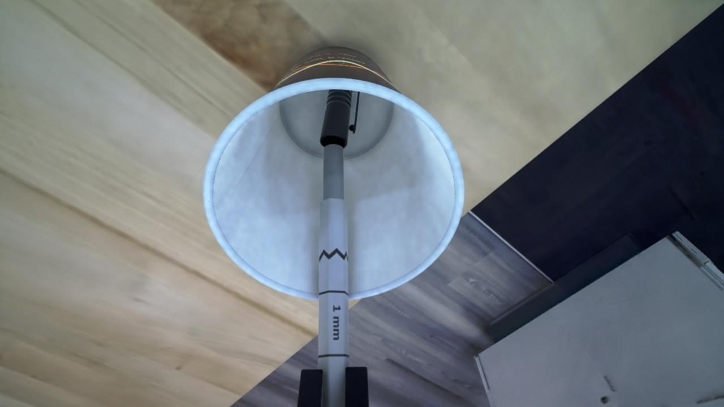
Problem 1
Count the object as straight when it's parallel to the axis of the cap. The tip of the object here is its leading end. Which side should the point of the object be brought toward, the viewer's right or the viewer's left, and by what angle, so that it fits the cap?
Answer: The viewer's right, 6°
